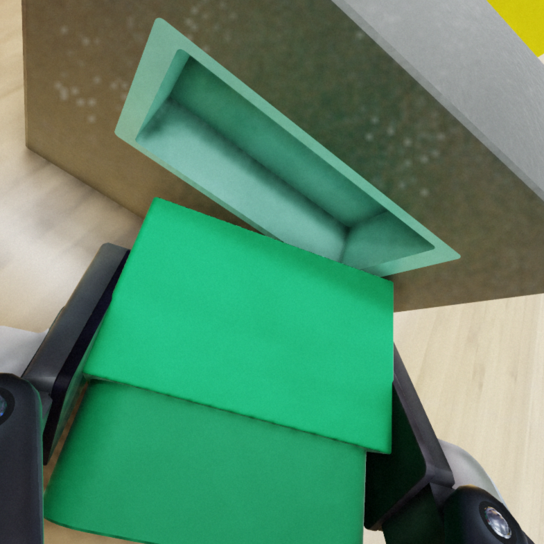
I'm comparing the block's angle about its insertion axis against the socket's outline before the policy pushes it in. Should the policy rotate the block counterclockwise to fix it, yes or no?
No.
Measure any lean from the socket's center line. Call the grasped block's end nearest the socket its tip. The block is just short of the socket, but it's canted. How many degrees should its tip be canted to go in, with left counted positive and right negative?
-9°
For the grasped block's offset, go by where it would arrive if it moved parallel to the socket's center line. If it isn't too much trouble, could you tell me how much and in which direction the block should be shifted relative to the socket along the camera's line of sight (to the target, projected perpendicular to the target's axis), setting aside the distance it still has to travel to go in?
26 mm toward the camera
